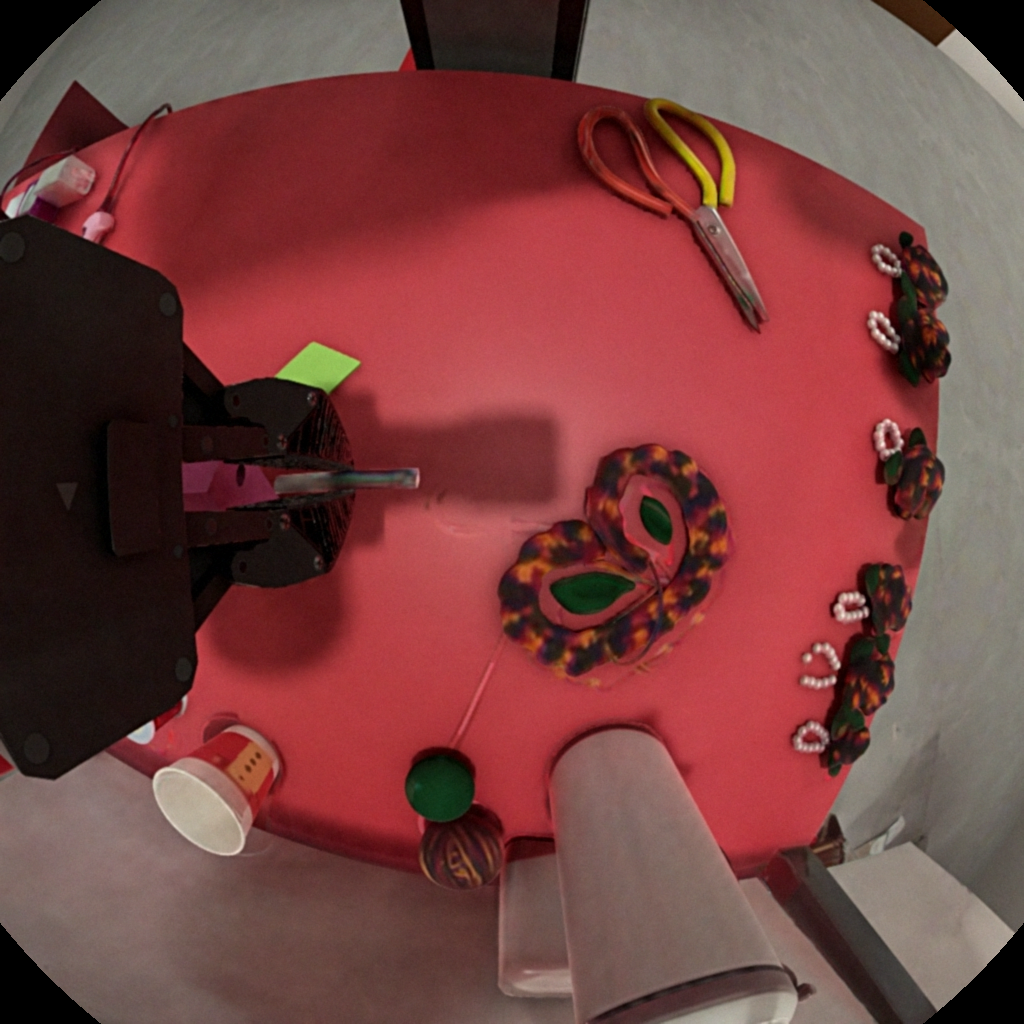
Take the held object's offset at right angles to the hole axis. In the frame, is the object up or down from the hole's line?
It's down from the line in the frame.

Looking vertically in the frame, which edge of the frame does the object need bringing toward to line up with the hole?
The top edge

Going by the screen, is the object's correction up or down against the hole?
The correction is up on the screen.

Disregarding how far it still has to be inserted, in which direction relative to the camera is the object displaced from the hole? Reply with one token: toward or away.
toward

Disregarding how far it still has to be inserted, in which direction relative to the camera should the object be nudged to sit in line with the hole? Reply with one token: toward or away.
away

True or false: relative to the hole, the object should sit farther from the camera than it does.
True

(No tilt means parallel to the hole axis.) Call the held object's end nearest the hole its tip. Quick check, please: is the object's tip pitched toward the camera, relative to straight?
No

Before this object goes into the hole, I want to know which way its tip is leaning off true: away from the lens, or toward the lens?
Away from the lens

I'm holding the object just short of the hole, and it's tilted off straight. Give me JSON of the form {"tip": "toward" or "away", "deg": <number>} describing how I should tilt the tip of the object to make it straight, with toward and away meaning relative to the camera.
{"tip": "toward", "deg": 6}
